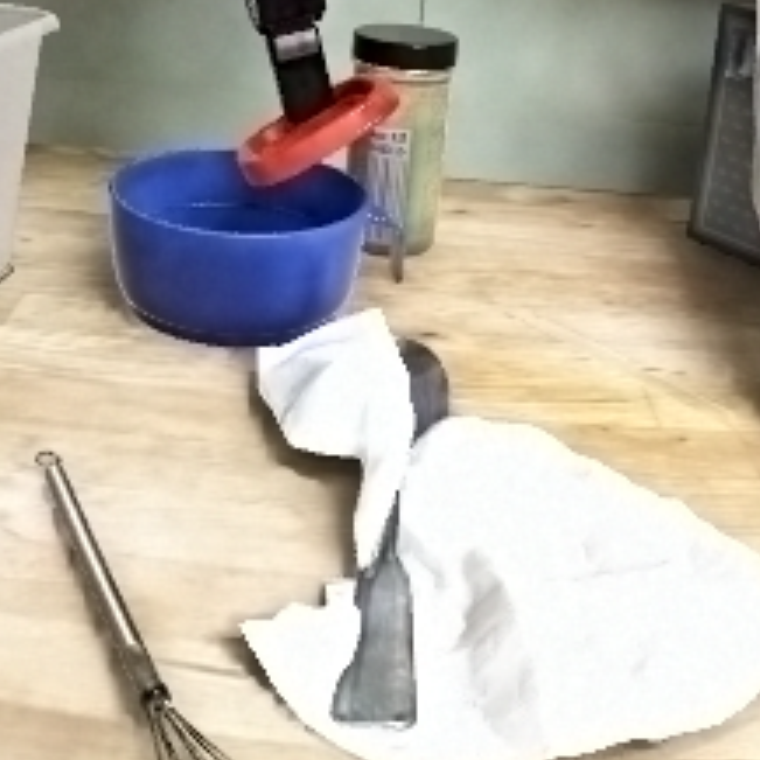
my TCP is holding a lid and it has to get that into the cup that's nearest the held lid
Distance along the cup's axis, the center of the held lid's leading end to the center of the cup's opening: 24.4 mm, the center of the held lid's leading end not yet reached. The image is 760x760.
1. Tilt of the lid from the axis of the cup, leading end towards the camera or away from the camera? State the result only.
Towards
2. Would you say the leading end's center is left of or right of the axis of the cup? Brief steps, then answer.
Leading end at (317, 139), cup at (239, 187)
Gap along the axis ≈ 24.4 mm
Pushed straight in, it lands at (313, 196)
Its miss has a component of 74.8 px right
Scale that way ≈ 2.45 px/mm
Offset = 74.8 / 2.45 = 30.5 mm
Final answer: Right
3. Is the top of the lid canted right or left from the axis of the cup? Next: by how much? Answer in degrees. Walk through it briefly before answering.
Leading end at (317, 139)
10 mm back along its center line: (305, 117)
If it were straight, that would be at (319, 115)
The difference has a component of 13.7 px left
At about 2.52 px/mm, that's 13.7 / 2.52 = 5.4 mm
Its top leans asin(5.4 / 10) = 33° that way, so its leading end points right
Final answer: Left, 33°
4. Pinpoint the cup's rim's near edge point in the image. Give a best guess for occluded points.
(232, 232)
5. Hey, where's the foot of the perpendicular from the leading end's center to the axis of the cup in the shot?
(242, 130)
